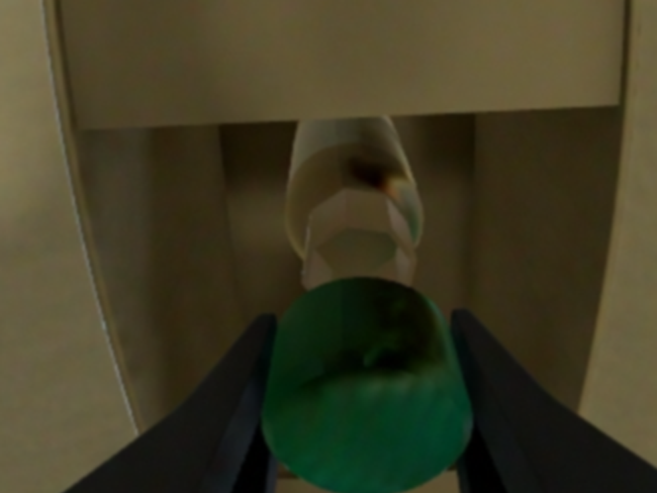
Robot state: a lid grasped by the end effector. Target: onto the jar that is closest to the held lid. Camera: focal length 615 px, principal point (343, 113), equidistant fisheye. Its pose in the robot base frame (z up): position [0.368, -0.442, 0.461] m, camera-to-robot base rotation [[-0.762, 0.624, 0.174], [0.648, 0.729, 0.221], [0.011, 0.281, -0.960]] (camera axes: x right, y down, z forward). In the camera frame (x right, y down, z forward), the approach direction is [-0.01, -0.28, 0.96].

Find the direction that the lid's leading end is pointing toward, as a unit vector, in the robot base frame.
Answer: [0.02, 0.06, -1.00]
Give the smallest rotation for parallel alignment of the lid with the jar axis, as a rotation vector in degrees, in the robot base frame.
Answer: [-3, 1, 0]
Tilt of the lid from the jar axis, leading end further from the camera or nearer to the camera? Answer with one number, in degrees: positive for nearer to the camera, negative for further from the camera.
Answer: -3
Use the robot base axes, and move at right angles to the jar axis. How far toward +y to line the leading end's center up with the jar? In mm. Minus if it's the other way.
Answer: 3
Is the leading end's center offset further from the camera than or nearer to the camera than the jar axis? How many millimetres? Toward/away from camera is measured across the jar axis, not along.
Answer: 3 mm nearer
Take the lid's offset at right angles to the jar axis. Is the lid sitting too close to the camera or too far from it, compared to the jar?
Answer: Too close
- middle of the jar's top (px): (359, 273)
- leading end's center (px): (363, 351)
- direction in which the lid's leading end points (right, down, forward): [0.02, -0.23, 0.97]
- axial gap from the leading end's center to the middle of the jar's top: 33 mm
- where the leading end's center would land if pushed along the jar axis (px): (357, 260)
